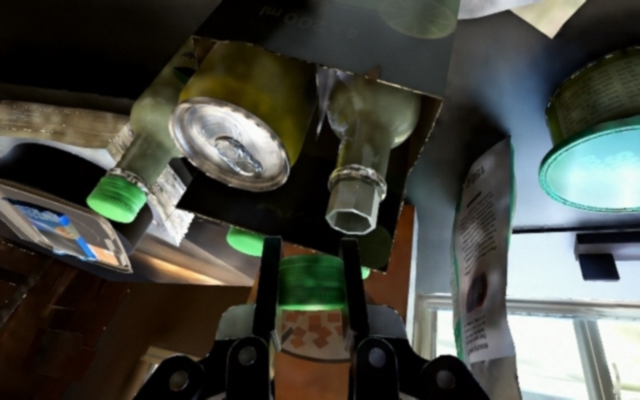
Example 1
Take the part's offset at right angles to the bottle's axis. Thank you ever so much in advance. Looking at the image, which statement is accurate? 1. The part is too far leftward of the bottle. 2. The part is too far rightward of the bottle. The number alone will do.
1

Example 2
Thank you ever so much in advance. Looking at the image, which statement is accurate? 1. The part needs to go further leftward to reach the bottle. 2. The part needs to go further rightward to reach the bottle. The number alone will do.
2

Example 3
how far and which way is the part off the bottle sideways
11.5 mm left

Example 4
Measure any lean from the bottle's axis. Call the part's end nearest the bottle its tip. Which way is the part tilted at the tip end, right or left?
Left

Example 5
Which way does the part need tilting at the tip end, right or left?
Right

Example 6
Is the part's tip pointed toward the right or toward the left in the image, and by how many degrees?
Toward the left, 13.9°

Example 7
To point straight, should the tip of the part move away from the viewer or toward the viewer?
away

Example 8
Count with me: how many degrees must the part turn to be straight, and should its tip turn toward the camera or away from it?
9.7 degrees, away from the camera.

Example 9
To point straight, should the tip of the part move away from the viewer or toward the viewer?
away

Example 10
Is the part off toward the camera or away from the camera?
away from the camera

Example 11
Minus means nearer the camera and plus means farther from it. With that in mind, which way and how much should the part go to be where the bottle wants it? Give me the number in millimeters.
-2.1 mm

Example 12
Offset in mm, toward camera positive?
-2.1 mm
